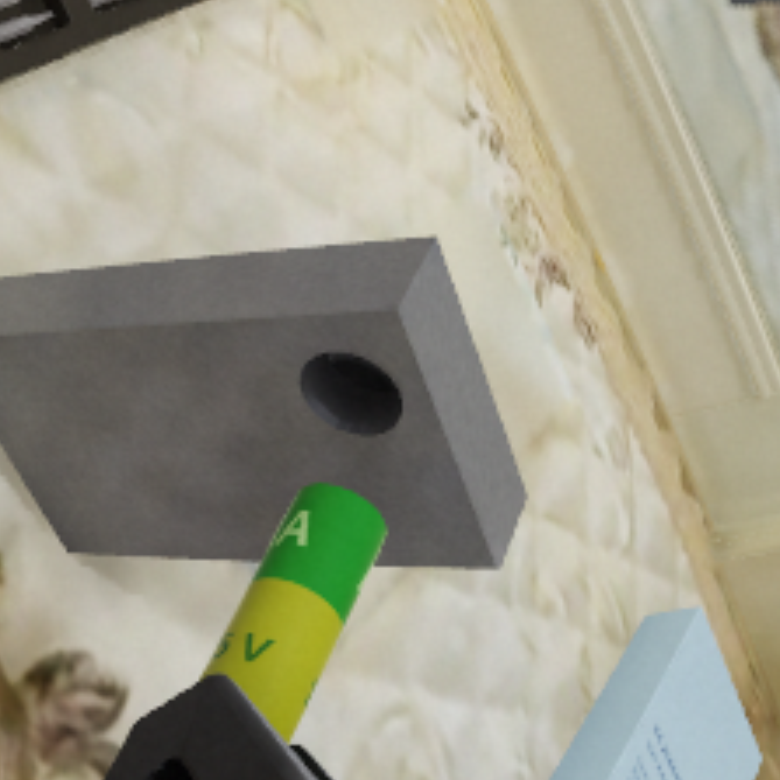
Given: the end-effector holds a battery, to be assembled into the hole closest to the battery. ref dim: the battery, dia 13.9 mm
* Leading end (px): (344,509)
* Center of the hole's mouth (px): (350,394)
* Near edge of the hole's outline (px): (367,360)
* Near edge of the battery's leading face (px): (357,484)
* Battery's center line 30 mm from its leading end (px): (259,681)
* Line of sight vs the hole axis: 47 deg
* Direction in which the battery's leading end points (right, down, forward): [0.35, -0.69, 0.64]
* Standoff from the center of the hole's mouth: 22.6 mm
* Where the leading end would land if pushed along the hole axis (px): (395,405)
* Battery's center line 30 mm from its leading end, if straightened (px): (263,673)
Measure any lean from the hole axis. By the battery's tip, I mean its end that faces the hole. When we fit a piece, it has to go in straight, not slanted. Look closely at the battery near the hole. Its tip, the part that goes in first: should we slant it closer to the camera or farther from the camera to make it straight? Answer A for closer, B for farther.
B
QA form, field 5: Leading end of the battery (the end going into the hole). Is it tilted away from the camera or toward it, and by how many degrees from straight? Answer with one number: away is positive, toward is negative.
-5°
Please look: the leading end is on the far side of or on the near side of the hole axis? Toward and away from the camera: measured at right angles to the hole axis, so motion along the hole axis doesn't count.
Near side
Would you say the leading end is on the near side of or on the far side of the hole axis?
Near side
